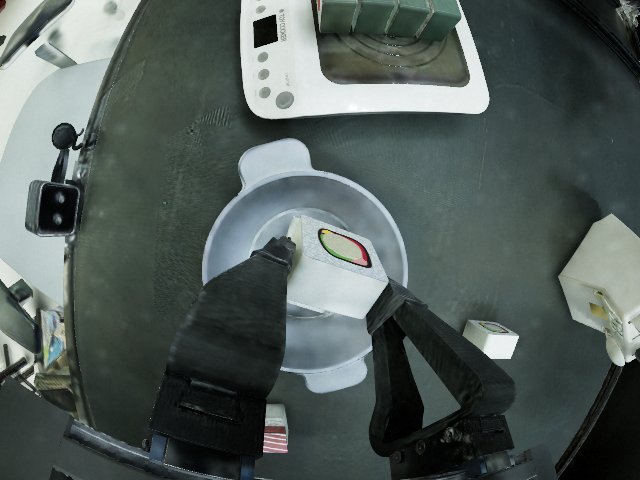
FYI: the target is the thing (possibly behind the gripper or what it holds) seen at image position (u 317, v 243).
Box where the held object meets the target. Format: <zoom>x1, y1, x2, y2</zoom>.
<zoom>190, 150, 390, 350</zoom>
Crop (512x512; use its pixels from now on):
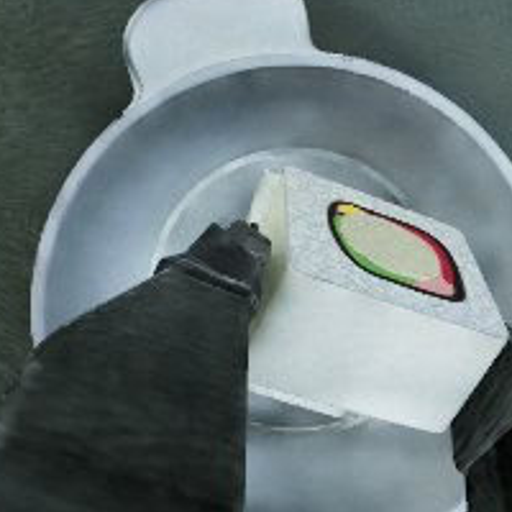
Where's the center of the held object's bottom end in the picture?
(326, 242)
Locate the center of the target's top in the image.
(325, 238)
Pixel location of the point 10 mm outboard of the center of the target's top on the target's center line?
(327, 243)
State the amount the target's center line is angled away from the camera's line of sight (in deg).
6°
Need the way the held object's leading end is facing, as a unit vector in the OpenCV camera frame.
[-0.09, -0.48, 0.87]
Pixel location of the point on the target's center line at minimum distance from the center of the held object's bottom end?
(326, 241)
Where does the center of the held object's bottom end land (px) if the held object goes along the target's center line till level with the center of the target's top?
(324, 239)
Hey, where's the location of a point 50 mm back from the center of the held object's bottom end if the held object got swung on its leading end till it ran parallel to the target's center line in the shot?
(339, 279)
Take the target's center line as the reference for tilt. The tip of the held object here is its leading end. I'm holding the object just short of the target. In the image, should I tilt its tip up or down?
Down
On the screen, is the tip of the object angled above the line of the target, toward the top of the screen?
Yes
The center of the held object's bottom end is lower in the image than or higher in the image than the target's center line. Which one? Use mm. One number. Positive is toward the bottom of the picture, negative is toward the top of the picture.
0
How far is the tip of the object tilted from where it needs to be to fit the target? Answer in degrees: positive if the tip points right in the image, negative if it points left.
-2°
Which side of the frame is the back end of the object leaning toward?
Right
